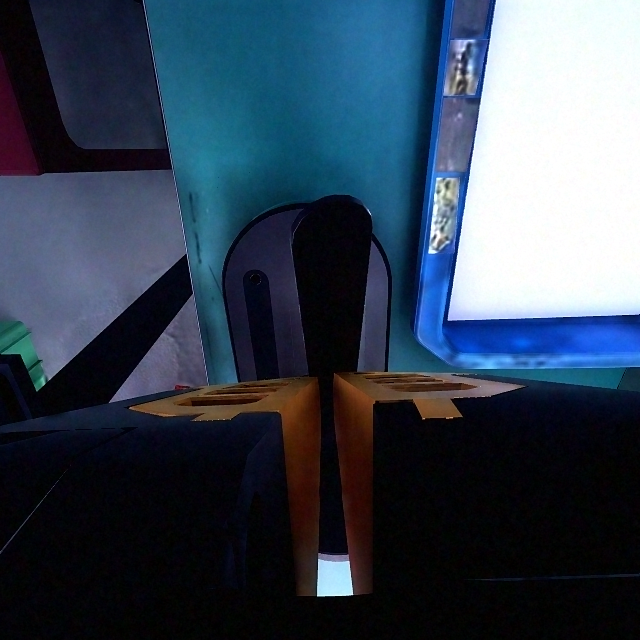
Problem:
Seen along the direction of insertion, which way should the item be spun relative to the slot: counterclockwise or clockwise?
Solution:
It should be spun clockwise.
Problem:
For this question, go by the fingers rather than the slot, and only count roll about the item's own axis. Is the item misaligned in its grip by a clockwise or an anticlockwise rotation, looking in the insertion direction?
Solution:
Anticlockwise
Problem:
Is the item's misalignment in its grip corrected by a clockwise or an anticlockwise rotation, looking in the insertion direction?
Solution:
Clockwise
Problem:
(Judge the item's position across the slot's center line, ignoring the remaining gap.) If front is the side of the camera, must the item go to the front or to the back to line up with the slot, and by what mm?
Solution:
To the front, 4.9 mm.
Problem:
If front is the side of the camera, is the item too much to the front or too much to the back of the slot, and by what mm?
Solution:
Too much to the back, 4.9 mm.
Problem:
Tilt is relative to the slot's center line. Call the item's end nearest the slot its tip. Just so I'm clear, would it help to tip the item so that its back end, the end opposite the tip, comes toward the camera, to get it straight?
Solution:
No
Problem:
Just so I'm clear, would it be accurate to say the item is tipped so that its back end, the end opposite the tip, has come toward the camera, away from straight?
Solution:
Yes
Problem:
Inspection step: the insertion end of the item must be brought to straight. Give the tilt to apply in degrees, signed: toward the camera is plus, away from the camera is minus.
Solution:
4.8°
